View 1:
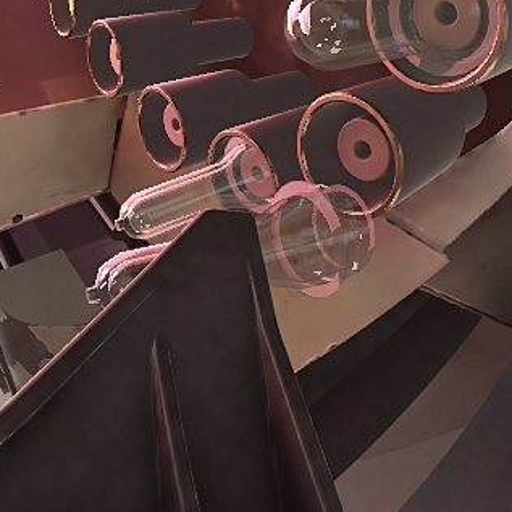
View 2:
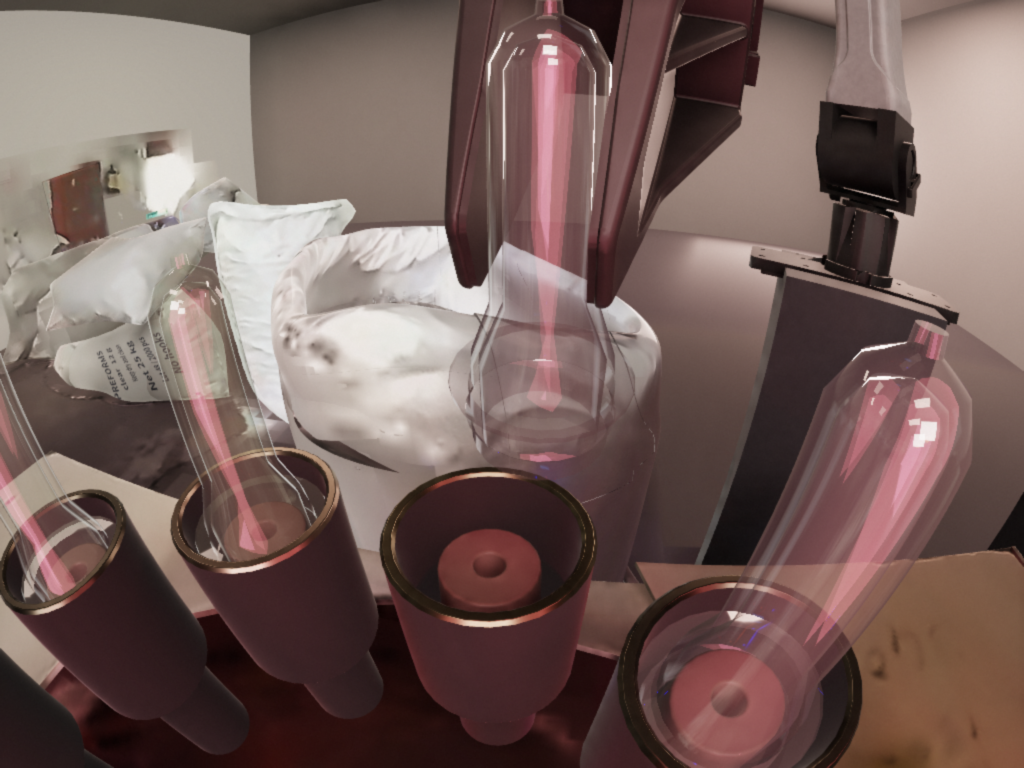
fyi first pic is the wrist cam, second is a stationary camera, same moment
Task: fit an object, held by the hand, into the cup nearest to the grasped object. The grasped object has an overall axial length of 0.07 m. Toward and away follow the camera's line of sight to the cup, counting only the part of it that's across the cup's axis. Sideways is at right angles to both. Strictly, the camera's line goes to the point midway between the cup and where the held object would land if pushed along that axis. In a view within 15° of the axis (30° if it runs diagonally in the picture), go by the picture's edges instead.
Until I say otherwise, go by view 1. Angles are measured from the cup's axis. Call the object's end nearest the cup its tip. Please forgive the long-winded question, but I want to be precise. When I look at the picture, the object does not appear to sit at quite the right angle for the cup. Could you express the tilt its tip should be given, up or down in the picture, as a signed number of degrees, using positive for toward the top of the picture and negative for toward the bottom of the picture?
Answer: +10°
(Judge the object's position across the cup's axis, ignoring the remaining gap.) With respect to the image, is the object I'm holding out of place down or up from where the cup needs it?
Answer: down
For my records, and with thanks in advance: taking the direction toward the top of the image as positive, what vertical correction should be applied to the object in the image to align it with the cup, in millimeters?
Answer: +17 mm
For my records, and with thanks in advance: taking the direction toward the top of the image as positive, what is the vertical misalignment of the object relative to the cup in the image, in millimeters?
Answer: -17 mm
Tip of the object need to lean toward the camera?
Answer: No
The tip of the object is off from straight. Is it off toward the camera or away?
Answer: toward
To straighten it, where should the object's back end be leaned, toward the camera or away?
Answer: It should be leaned toward the camera.
